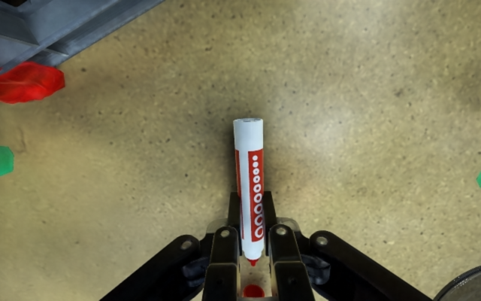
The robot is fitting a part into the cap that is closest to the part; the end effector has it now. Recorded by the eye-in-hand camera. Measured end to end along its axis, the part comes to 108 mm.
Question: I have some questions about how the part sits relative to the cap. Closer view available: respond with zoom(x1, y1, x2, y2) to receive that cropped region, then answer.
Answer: zoom(180, 181, 300, 301)
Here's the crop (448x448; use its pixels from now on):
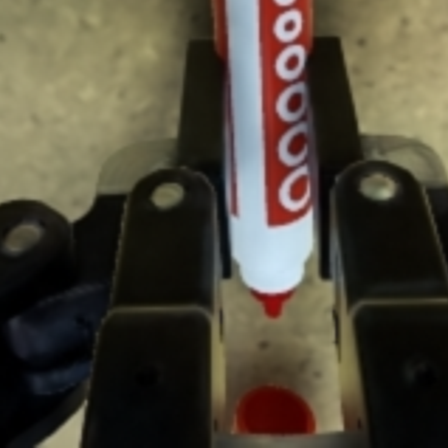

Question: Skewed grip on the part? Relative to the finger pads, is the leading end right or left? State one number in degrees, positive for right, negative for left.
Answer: 0

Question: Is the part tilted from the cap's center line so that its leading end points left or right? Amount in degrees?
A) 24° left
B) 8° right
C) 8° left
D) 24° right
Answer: B

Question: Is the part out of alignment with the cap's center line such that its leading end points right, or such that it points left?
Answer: Right

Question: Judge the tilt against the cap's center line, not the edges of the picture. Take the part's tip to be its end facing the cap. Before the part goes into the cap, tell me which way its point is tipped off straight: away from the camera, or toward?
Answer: Away

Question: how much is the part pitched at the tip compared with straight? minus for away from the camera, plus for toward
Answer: -5°

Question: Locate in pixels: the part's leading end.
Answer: (273, 311)

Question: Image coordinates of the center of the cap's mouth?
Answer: (275, 417)

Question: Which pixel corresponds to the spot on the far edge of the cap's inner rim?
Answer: (278, 391)

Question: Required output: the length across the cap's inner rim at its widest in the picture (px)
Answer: 67

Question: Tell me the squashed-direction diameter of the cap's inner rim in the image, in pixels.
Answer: 54

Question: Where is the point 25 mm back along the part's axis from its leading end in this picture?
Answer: (269, 203)

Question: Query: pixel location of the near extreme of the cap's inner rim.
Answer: (272, 446)

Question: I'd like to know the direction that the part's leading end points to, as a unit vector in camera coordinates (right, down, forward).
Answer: [0.05, 0.96, 0.26]

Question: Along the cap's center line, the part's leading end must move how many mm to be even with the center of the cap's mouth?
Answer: 24.1 mm

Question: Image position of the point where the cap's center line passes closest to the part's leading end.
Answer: (289, 315)

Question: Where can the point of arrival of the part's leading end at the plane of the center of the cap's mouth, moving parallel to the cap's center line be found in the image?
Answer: (260, 413)
